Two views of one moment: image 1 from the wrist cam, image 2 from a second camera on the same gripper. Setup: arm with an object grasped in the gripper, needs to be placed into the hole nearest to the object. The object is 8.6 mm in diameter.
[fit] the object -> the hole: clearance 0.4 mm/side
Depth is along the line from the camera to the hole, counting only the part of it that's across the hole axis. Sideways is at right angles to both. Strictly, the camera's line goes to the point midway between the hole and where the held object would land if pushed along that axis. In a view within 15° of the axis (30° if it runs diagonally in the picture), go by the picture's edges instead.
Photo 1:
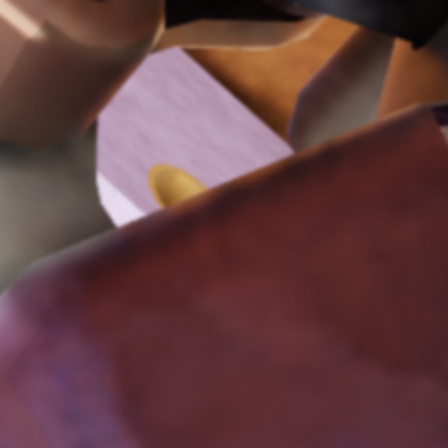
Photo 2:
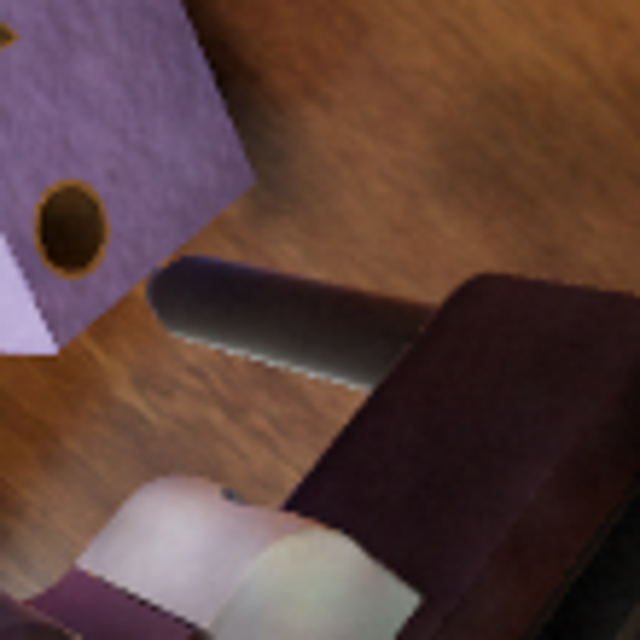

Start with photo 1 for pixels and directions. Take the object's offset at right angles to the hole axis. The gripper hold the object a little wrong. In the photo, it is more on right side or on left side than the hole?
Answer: Right side

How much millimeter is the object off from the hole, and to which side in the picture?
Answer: 5.2 mm to the right

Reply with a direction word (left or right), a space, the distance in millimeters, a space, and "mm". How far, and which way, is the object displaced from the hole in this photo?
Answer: right 5.2 mm

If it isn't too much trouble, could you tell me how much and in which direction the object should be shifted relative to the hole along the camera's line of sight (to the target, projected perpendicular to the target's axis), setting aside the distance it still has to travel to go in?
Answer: 4.8 mm away from the camera

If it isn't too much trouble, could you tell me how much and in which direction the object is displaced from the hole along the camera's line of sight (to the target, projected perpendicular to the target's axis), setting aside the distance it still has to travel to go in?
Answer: 4.8 mm toward the camera

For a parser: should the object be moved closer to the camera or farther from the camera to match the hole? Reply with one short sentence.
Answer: It should be moved farther from the camera.

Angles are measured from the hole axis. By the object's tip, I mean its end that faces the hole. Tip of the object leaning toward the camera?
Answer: No

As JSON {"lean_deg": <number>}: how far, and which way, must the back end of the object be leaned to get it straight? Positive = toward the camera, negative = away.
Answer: {"lean_deg": -15}

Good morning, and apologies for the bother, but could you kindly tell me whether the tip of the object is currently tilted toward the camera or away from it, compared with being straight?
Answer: Away
